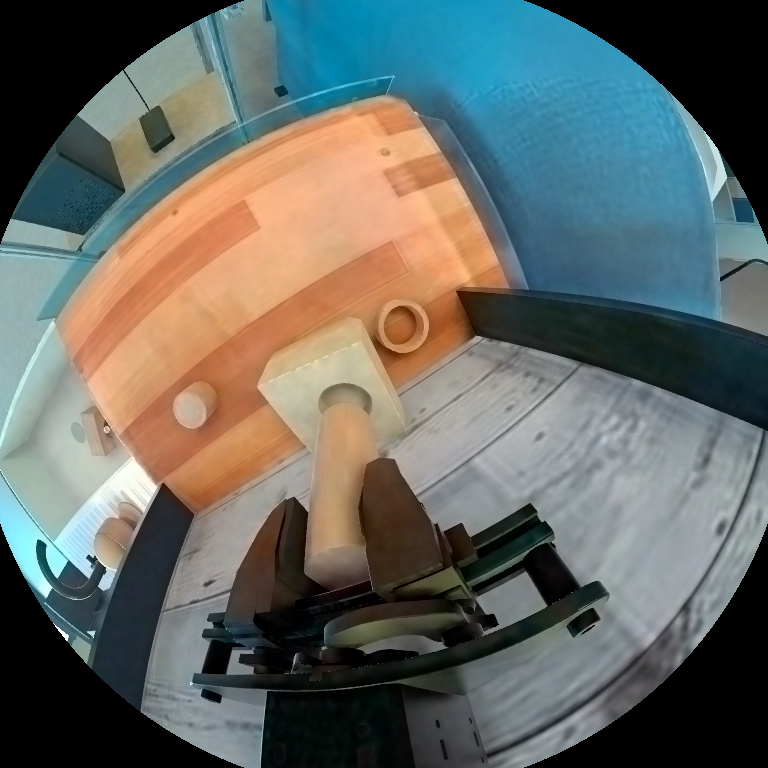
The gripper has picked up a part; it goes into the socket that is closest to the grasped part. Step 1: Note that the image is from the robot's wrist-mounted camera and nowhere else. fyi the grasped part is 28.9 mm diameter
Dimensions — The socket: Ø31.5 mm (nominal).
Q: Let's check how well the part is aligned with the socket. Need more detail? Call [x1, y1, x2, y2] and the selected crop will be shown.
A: [220, 330, 510, 620]
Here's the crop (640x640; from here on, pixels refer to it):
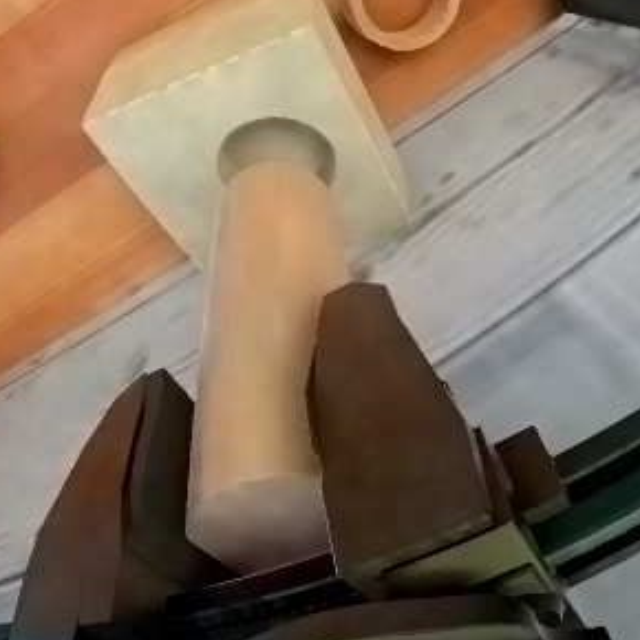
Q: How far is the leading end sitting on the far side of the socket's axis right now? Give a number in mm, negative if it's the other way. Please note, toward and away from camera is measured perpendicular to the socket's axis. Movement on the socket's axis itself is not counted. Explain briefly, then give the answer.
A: Leading end at (275, 214), socket at (276, 166)
Gap along the axis ≈ 14.4 mm
Pushed straight in, it lands at (277, 176)
Its miss has a component of 9.8 px farther from the camera
Scale that way ≈ 2.9 px/mm
Offset = 9.8 / 2.9 = 3.4 mm
So: 3.4
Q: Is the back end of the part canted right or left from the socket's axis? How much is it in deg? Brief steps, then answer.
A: Leading end at (275, 214)
50 mm back along its center line: (283, 348)
If it were straight, that would be at (273, 394)
The difference has a component of 9.3 px right
At about 5.44 px/mm, that's 9.3 / 5.44 = 1.7 mm
Its back end leans asin(1.7 / 50) = 2° that way, so its leading end points left
So: 2° right
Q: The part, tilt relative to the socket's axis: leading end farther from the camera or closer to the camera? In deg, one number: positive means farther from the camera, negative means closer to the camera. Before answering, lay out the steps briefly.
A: If it were straight, the part would be seen about 45° from end-on
It's seen about 28° from end-on
Its back end leans 45 - 28 = 17° closer to the camera, so its leading end points farther from the camera
So: 17
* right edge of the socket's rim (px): (336, 168)
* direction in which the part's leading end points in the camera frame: [-0.14, -0.34, 0.93]
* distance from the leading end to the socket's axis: 3.4 mm
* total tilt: 16°
